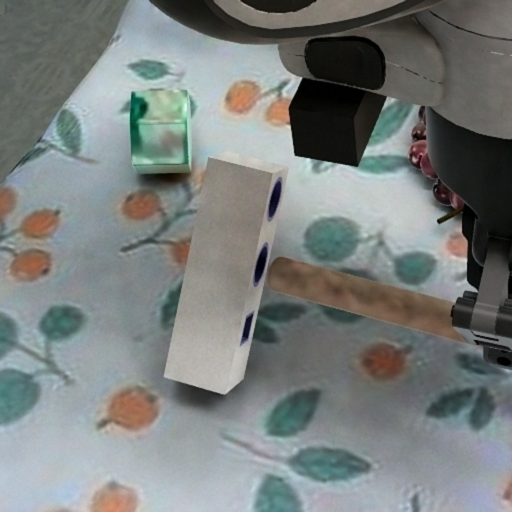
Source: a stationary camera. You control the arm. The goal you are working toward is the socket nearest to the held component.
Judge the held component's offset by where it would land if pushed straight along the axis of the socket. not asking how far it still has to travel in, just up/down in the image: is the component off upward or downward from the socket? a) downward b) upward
a
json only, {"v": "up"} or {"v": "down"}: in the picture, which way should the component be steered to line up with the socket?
{"v": "up"}
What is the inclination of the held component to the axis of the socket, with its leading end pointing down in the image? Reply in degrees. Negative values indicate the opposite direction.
-0.1
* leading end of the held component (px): (269, 271)
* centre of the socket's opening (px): (260, 264)
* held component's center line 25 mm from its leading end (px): (318, 285)
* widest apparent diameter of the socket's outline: 38 px
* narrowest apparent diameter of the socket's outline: 8 px
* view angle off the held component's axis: 77.7°
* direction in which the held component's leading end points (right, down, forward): [-0.94, -0.25, 0.22]
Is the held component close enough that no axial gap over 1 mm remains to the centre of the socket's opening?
no
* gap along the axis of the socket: 4.9 mm
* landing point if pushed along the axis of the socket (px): (259, 269)
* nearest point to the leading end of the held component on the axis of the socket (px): (270, 267)
